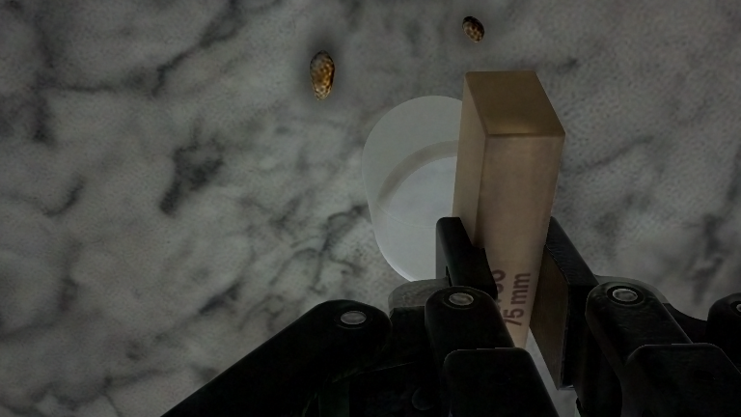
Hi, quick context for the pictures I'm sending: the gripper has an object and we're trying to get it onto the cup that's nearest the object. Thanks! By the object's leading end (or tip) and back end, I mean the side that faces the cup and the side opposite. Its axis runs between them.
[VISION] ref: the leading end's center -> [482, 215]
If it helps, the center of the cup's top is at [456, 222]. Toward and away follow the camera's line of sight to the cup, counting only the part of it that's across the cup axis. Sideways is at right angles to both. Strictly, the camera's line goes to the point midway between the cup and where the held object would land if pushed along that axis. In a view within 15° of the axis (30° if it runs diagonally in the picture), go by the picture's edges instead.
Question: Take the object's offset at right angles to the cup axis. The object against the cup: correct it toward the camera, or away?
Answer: away
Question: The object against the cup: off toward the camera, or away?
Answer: toward the camera
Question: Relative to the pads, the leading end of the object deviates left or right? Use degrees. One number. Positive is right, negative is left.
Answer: -2
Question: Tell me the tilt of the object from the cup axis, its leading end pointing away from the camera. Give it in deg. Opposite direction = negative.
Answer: -13
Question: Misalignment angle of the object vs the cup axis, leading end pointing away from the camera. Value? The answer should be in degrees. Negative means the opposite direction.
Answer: -13
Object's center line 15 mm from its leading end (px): [494, 258]
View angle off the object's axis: 39°
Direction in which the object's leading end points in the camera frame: [-0.06, -0.60, 0.80]
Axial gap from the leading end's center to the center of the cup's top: 27.6 mm
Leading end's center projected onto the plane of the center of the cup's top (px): [461, 174]
